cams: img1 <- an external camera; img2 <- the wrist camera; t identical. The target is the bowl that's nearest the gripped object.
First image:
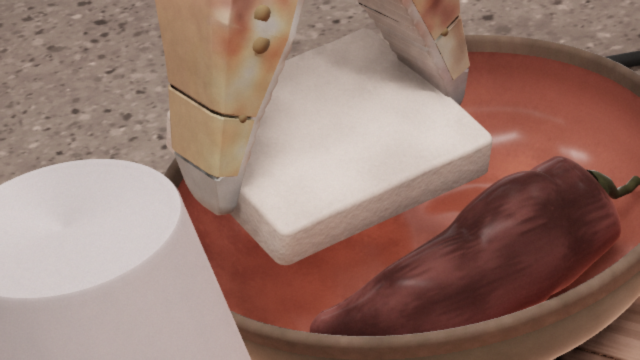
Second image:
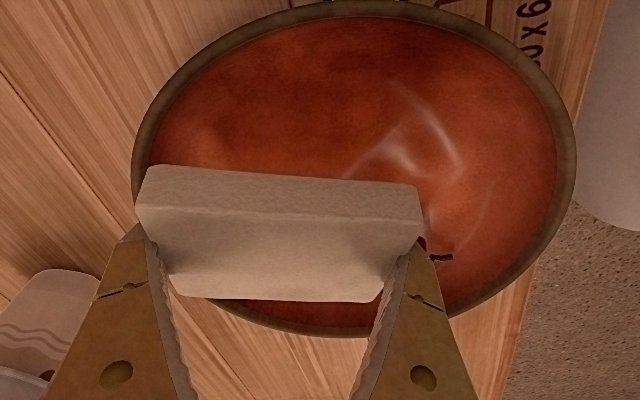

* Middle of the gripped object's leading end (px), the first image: (327, 160)
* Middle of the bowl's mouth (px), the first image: (416, 172)
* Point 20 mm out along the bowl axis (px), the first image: (409, 128)
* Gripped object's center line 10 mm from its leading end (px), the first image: (328, 140)
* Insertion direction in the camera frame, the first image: [0.15, 0.83, 0.54]
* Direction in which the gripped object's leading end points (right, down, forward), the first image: [-0.06, 0.73, 0.68]
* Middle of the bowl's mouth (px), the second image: (347, 231)
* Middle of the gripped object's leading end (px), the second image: (284, 228)
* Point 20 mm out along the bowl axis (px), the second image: (348, 262)
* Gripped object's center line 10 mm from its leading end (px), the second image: (283, 249)
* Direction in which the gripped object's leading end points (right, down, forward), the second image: [-0.02, -0.82, 0.58]
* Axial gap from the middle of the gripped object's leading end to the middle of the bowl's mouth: 15.5 mm
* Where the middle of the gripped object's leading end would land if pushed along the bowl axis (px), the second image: (288, 205)
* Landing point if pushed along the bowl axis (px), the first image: (333, 194)
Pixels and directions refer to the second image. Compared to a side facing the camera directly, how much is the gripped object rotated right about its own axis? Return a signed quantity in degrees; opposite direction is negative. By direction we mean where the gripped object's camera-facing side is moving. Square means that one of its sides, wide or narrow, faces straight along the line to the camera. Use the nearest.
2
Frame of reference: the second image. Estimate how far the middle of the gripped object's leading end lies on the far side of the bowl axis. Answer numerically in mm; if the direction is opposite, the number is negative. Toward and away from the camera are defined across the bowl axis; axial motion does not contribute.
-15.1
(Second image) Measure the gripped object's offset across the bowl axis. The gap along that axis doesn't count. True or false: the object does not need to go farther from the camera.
False
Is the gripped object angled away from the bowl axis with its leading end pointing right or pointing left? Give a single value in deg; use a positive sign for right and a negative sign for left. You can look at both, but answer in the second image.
-2
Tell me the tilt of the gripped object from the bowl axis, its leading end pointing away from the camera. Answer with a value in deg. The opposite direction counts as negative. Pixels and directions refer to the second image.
-16
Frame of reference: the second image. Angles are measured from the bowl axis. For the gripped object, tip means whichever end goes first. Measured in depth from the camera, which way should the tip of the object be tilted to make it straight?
Away from the camera
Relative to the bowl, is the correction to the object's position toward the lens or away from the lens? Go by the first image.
Away from the lens
